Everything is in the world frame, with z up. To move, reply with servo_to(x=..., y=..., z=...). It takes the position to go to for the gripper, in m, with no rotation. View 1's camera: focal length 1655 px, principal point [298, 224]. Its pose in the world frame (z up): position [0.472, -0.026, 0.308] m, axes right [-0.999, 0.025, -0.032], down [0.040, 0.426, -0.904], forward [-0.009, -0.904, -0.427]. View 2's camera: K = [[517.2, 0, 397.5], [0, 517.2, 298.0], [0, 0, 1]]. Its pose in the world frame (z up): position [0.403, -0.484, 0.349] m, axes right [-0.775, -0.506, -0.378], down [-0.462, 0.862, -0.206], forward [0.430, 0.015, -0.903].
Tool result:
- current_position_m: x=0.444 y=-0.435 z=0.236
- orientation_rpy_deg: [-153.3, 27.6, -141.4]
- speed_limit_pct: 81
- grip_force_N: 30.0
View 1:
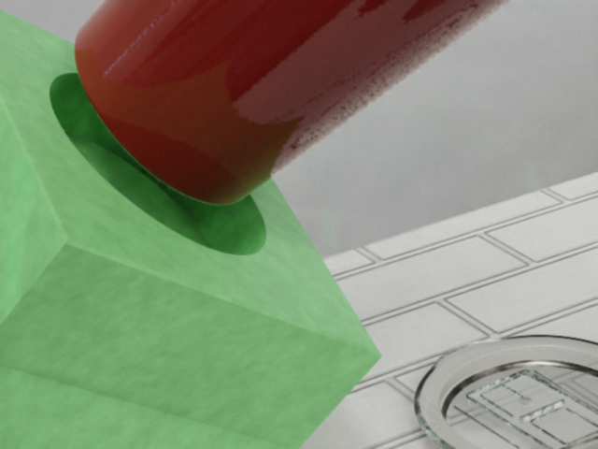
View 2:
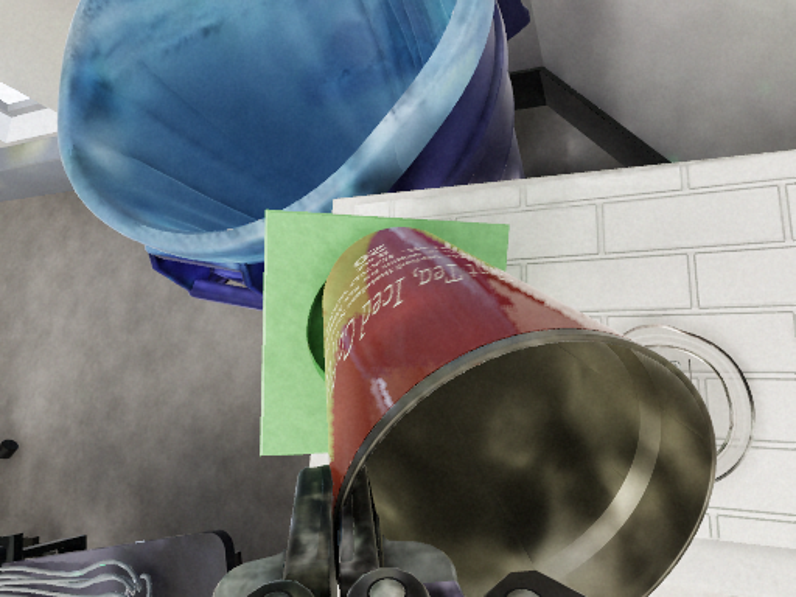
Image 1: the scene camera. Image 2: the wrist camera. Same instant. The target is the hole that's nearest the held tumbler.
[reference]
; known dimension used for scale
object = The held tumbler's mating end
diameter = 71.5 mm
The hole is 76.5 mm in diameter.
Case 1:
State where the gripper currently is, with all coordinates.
x=0.444 y=-0.435 z=0.236
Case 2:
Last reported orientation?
[-153.3, 27.6, -141.4]
